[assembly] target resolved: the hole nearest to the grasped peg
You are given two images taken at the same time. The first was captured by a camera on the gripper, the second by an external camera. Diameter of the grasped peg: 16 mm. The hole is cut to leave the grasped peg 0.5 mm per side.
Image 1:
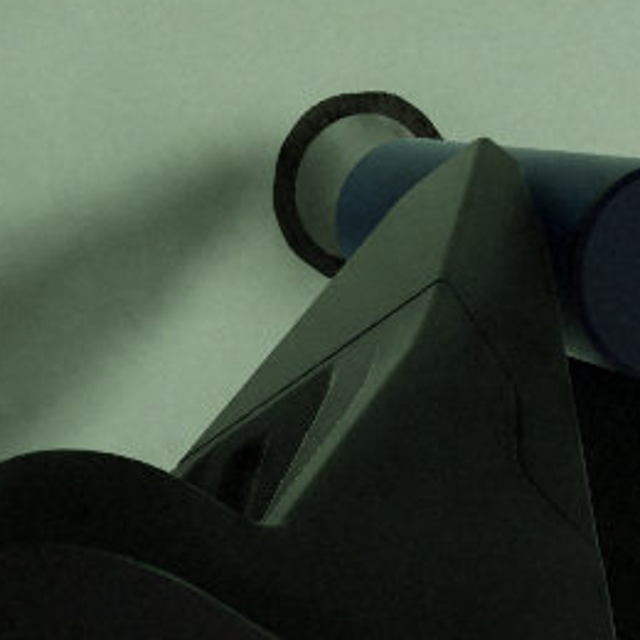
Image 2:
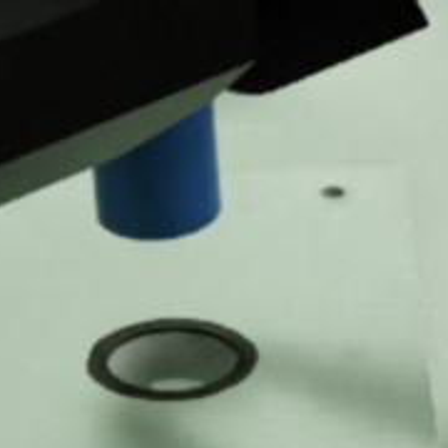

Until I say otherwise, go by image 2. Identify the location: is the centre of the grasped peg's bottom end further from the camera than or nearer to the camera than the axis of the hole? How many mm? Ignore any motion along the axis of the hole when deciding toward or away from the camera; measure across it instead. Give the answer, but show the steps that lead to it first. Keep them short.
Image 2: leading end at (159, 214), hole at (172, 358)
Image 1: leading end at (408, 217), hole at (366, 188)
Let g be the gap along the axis, d the offset away from image 2's camera, and s the offset to the right in image 2
s ≈ -1.0 mm
In image 2 it looks 18.4 mm out along the axis: 0.87 g + 0.49 d = 18.4
In image 1 it looks 4.9 mm out along the axis: 0.37 g + 0.78 d + 0.51 s = 4.9
Solving: g = 23.5 mm, d = -4.2 mm
Final answer: Nearer, 4.2 mm
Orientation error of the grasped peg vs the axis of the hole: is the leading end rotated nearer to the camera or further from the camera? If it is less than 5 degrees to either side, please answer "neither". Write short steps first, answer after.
Leading end at (159, 214)
10 mm back along its center line: (153, 143)
If it were straight, that would be at (156, 143)
The difference has a component of 0.6 px further from the camera
At about 3.52 px/mm, that's 0.6 / 3.52 = 0.2 mm
Its tail end leans asin(0.2 / 10) = 1° that way, so its leading end points nearer to the camera
Final answer: neither
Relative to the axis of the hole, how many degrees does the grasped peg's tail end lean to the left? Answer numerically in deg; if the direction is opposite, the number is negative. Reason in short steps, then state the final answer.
Leading end at (159, 214)
10 mm back along its center line: (153, 143)
If it were straight, that would be at (156, 143)
The difference has a component of 3.5 px to the left
At about 7.93 px/mm, that's 3.5 / 7.93 = 0.4 mm
Its tail end leans asin(0.4 / 10) = 2° that way, so its leading end points to the right
Final answer: 2
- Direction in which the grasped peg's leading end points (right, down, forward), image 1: [-0.33, -0.04, 0.94]
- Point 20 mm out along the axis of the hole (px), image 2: (167, 222)
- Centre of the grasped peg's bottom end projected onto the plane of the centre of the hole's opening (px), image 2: (165, 374)
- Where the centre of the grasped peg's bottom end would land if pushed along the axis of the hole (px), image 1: (329, 190)
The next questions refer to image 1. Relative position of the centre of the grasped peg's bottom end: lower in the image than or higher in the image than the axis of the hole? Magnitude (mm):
Lower, 1.5 mm
